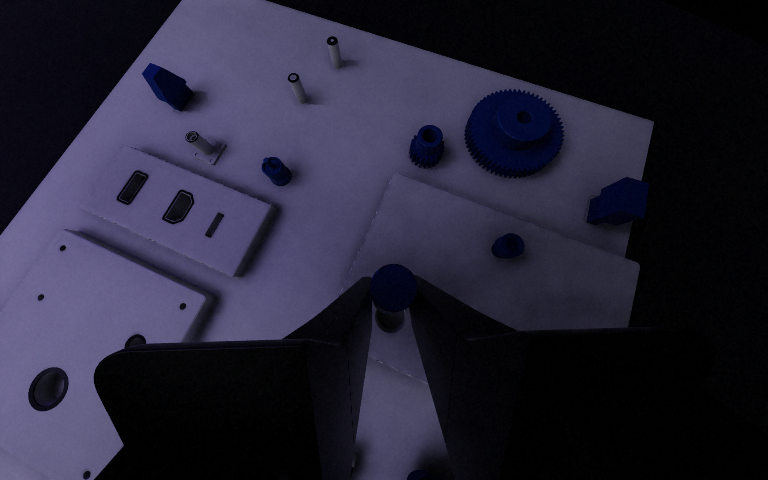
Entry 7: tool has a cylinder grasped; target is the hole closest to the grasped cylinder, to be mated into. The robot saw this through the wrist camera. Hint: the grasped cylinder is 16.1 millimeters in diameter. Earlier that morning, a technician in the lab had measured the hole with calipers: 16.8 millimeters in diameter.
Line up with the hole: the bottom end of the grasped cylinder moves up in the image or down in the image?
down
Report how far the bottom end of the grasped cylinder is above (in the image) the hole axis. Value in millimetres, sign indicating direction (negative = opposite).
10
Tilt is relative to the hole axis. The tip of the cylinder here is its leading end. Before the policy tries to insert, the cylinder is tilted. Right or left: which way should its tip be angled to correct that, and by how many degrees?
Right, 3 degrees
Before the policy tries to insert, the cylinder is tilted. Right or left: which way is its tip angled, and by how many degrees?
Left, 3 degrees
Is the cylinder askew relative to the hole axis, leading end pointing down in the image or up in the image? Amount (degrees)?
6° down
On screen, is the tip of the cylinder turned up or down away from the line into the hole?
down
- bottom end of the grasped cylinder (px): (388, 298)
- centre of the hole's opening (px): (390, 316)
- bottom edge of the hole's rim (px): (390, 333)
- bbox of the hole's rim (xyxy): [375, 301, 406, 332]
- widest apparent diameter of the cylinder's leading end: 31 px
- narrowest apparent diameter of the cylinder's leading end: 30 px
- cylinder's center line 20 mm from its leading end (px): (389, 294)
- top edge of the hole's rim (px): (390, 300)
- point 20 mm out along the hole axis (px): (390, 320)
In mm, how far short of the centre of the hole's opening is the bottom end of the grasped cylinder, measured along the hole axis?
Hard to tell when looking along the axis: roughly 0 to 14 mm. A look from the side would settle it.
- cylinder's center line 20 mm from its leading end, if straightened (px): (387, 299)
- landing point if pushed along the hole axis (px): (388, 298)
